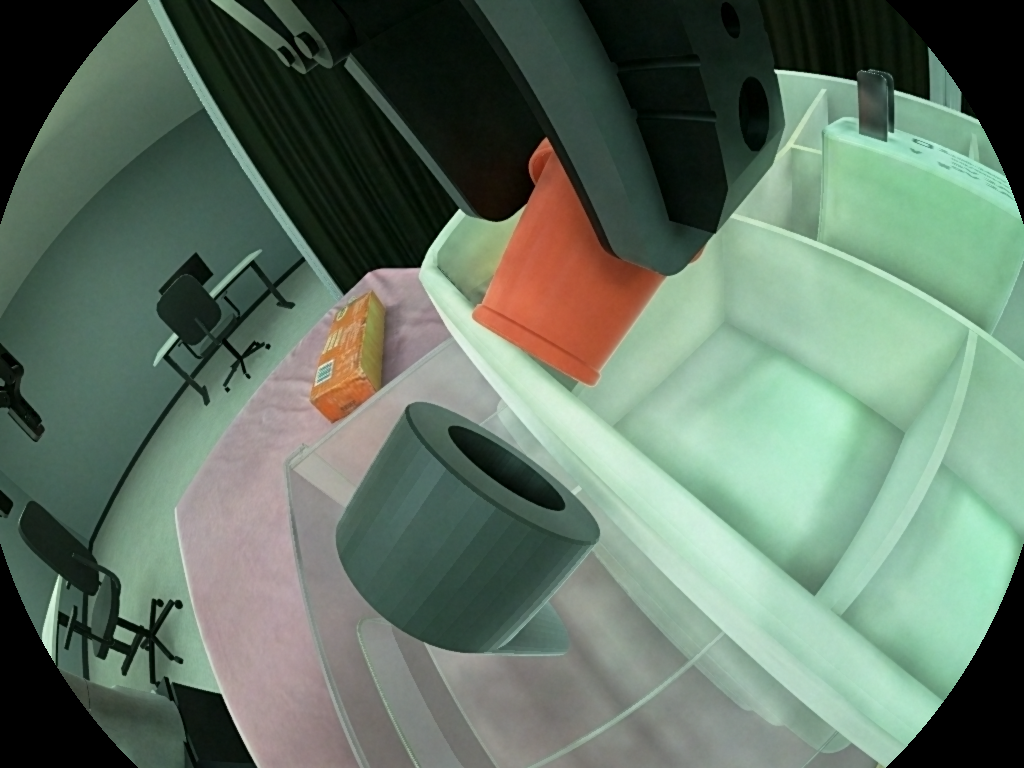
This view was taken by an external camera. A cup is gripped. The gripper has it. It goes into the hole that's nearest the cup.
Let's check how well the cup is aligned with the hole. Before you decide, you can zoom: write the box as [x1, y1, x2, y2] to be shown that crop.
[100, 90, 700, 690]
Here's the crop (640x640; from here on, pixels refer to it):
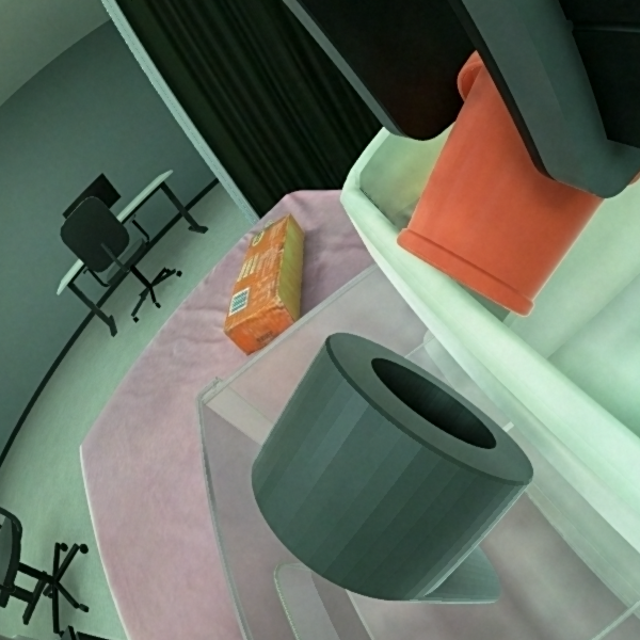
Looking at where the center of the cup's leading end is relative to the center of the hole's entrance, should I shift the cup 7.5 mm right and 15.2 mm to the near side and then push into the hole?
Not yet. That move goes the wrong way. Swing the cup's back end 4 degrees right and 6 degrees to the far side, pivoting on its leading end. Move the cup 7.5 mm right and 15.2 mm to the far side. Then guide it straight in.
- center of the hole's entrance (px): [435, 401]
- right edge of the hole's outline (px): [496, 442]
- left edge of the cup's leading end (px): [396, 243]
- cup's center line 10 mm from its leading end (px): [496, 218]
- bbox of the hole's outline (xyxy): [371, 358, 496, 448]
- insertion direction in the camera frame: [-0.56, 0.83, 0.03]
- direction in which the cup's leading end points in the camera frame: [-0.49, 0.86, 0.13]
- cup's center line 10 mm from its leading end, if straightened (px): [500, 222]
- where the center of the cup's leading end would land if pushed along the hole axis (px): [383, 393]
